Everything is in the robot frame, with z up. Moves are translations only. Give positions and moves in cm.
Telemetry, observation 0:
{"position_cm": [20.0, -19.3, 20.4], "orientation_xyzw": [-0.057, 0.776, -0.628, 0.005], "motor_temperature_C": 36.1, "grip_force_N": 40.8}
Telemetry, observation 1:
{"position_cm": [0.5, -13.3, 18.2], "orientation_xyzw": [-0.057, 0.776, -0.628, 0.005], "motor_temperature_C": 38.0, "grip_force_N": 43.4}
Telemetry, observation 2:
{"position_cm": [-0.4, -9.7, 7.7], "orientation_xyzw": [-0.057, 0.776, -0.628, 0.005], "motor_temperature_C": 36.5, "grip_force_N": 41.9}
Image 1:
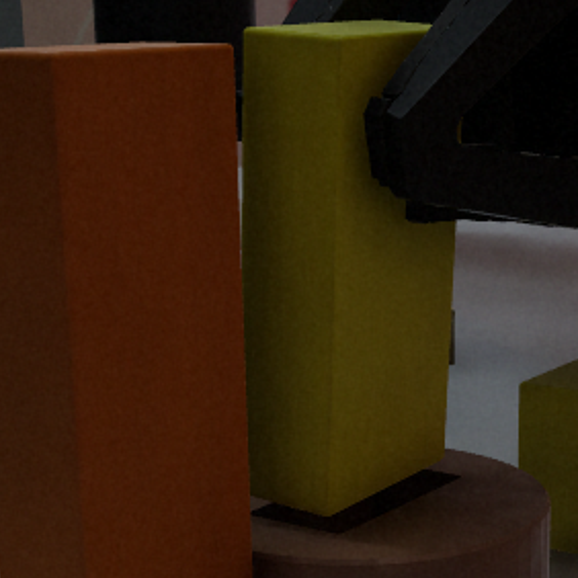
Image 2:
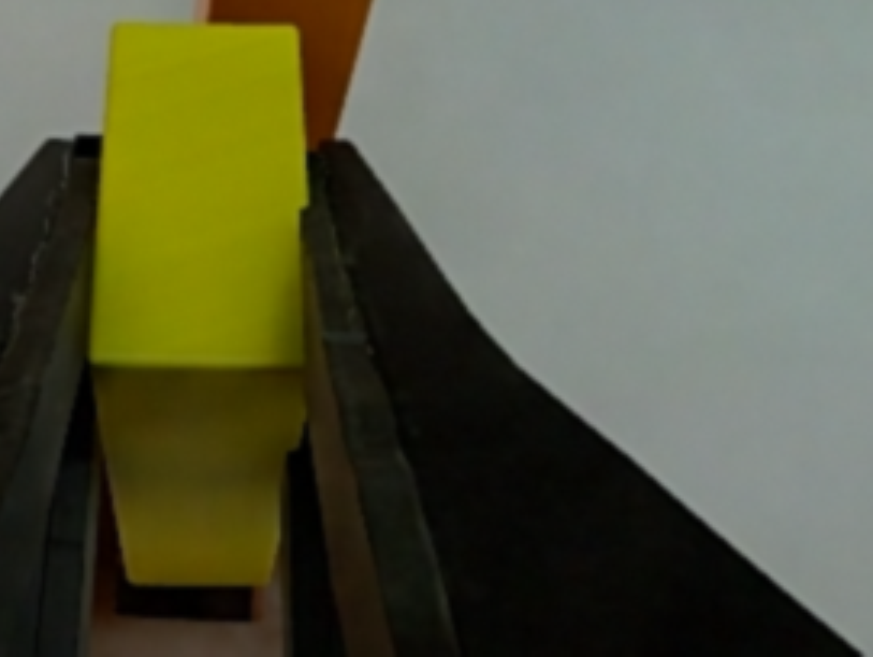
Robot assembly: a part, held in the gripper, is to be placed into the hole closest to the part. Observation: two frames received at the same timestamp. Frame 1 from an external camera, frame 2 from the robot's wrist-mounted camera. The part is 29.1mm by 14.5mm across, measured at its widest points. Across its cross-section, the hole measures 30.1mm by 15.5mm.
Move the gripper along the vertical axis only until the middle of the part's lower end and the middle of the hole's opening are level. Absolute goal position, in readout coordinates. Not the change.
[-0.4, -9.7, 7.4]

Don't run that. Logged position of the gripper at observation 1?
[0.5, -13.3, 18.2]

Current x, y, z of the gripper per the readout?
[-0.4, -9.7, 7.7]
